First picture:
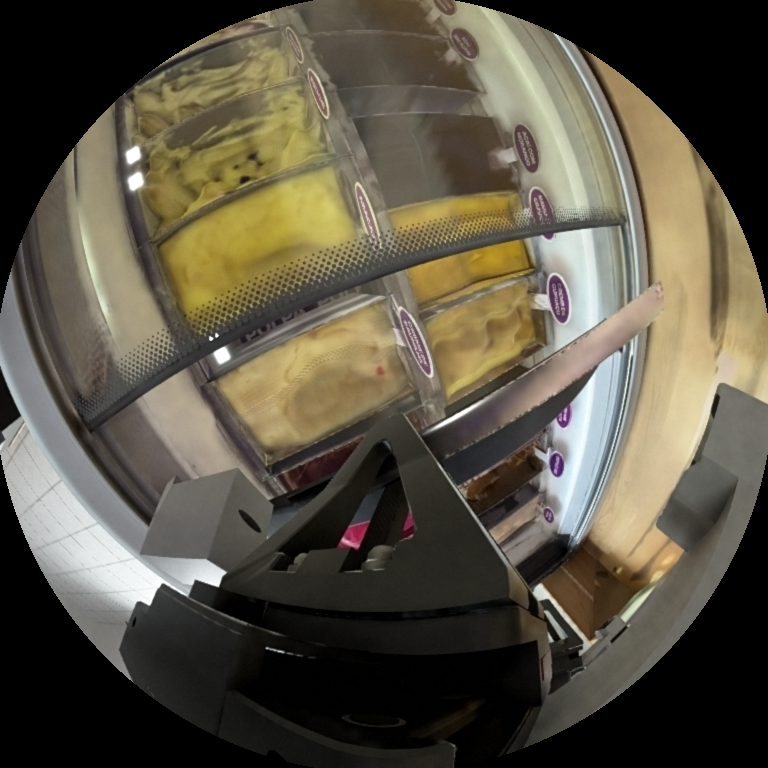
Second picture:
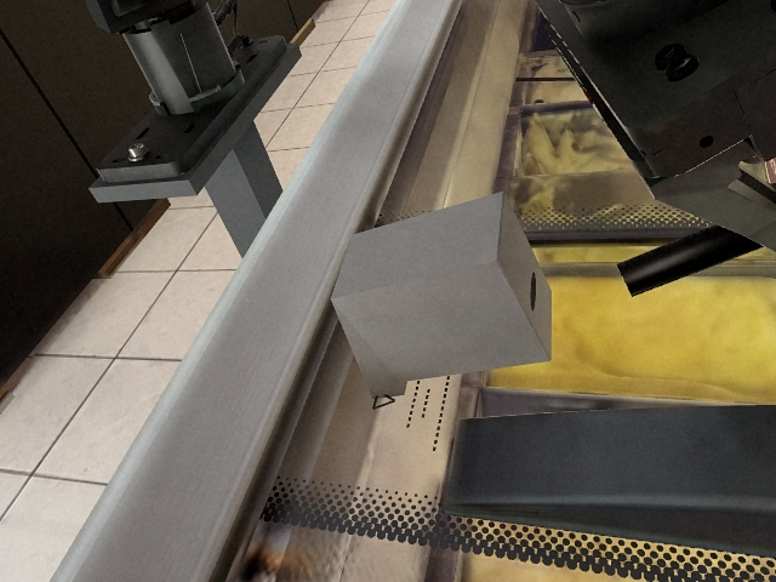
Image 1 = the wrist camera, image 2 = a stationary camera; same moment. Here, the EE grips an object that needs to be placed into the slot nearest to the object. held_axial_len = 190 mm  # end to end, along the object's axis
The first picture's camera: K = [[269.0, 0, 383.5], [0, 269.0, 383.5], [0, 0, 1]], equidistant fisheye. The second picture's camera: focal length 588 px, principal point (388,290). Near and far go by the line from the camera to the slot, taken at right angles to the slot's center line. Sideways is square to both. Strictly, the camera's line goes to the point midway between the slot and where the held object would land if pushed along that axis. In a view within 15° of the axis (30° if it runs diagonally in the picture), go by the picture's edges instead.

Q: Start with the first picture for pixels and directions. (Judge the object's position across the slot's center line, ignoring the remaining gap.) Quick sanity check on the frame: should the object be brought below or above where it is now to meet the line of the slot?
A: Below
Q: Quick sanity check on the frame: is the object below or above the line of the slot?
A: Above
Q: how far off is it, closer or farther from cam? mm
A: farther, 2.1 mm
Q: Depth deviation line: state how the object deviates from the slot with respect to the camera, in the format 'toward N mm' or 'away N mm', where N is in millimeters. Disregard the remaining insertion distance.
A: away 2.1 mm
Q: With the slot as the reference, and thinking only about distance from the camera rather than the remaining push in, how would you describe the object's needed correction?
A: Closer to the camera
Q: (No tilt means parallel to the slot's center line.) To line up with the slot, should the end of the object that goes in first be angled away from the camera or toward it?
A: toward
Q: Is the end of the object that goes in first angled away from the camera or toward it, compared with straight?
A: away
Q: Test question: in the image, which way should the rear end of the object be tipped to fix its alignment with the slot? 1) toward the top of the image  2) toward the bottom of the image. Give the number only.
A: 2
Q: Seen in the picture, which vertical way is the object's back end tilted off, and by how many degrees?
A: Up, 7°
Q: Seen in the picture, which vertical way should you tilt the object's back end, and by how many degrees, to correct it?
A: Down, 7°
